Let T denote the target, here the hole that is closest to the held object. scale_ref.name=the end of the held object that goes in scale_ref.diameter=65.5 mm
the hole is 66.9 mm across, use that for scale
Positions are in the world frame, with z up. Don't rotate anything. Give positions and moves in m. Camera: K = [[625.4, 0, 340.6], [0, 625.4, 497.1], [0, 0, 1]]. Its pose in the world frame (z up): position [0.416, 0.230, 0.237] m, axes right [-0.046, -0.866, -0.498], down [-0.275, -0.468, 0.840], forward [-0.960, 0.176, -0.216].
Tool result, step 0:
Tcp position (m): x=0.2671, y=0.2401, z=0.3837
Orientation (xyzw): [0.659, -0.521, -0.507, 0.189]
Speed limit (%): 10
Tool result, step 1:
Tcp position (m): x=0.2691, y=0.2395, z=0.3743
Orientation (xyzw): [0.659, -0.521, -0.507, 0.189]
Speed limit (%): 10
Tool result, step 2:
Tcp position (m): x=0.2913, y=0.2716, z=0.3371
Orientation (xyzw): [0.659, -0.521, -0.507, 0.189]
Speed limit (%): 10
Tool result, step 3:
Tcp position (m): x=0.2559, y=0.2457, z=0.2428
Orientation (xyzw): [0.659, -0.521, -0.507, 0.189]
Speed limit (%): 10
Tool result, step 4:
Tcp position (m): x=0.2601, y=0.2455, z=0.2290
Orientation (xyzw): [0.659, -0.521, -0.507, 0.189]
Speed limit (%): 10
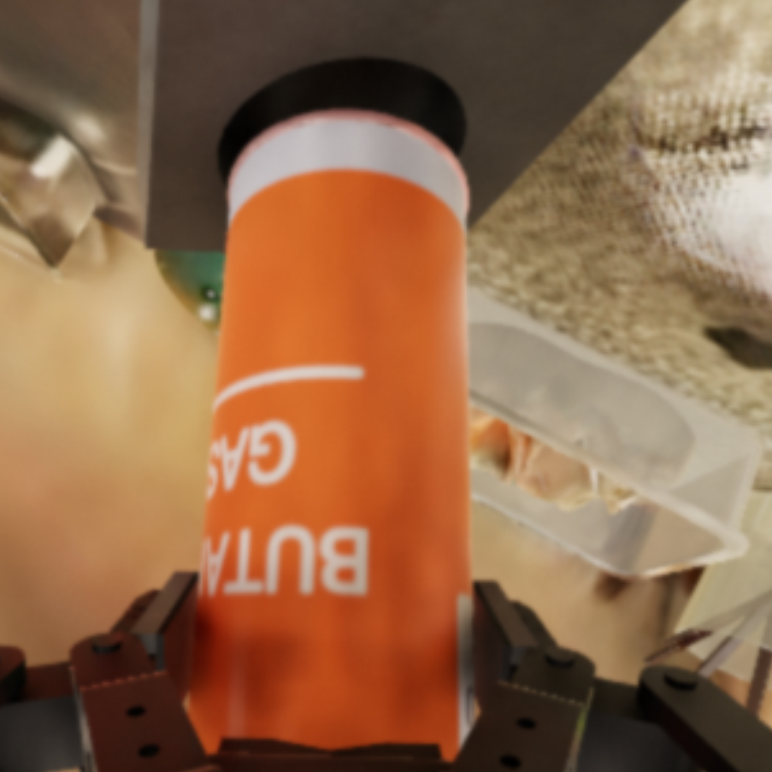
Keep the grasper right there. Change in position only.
x=0.0000, y=0.0000, z=0.0000
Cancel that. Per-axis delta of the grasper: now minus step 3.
x=0.0042, y=-0.0002, z=-0.0138
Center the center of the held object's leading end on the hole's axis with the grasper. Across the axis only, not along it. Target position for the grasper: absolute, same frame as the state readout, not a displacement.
x=0.2651, y=0.2450, z=0.2297
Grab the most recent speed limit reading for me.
10%
